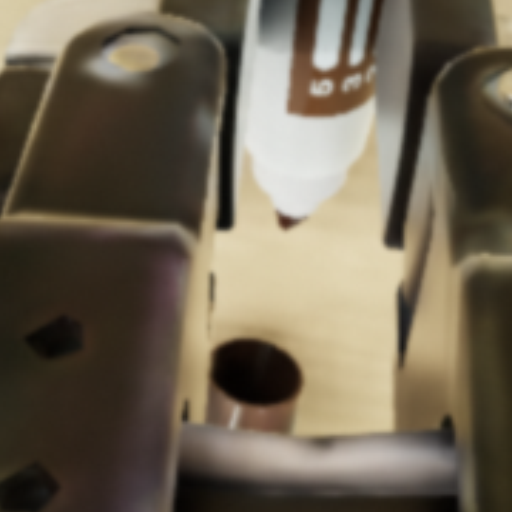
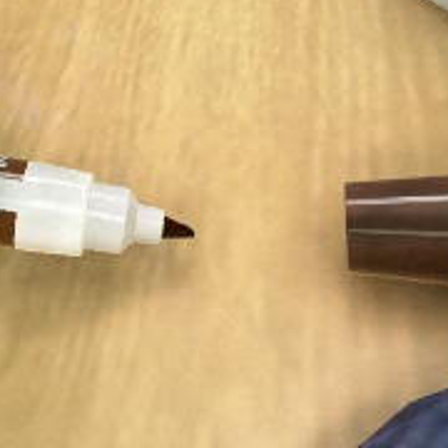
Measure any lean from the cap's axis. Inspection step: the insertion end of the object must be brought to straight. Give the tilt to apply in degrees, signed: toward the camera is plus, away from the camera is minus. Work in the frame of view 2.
17.5°
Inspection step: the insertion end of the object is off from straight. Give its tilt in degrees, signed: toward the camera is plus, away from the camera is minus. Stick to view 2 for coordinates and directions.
-17.5°
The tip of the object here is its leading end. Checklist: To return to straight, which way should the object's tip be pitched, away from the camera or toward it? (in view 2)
The tip should be pitched 17.5° toward the camera.
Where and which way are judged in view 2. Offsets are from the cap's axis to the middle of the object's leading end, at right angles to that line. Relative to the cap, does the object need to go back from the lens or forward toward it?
Forward toward the lens, 2.5 mm.
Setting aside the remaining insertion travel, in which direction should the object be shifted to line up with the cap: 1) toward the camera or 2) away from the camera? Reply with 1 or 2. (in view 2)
1
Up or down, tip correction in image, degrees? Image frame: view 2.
Up 7.8°
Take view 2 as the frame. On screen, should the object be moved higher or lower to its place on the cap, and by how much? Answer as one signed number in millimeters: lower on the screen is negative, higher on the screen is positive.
+1.7 mm
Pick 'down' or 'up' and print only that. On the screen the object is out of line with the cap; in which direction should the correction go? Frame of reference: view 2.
up
